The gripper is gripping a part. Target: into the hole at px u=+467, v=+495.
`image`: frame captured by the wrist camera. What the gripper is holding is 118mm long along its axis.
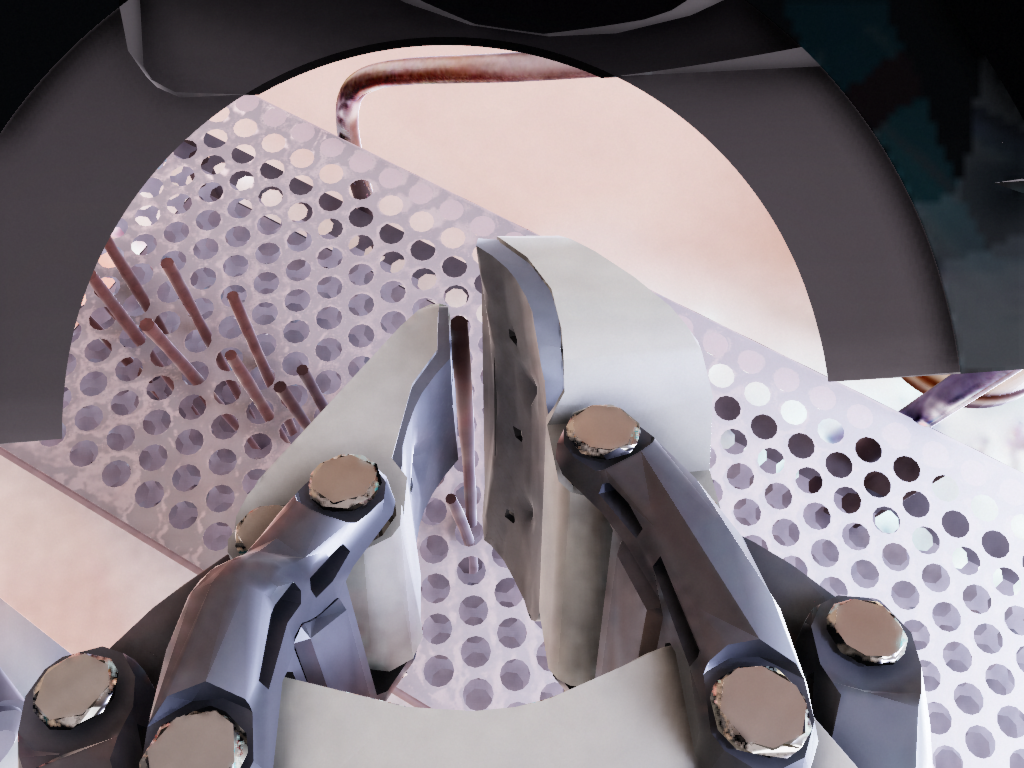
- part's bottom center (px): (471, 522)
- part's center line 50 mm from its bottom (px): (468, 465)
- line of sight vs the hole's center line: 16.0°
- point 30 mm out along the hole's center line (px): (465, 462)
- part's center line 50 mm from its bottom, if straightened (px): (469, 466)
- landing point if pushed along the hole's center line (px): (471, 525)

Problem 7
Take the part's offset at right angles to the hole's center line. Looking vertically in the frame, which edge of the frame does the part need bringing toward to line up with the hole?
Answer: The top edge

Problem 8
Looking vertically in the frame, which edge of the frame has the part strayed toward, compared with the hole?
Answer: The bottom edge

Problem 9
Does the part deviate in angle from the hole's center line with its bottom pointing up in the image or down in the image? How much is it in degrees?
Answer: down, 0.4°

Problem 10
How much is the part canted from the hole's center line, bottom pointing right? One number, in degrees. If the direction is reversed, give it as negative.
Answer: 0.4

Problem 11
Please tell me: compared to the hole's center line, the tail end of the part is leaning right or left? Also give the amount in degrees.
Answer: left, 0.4°
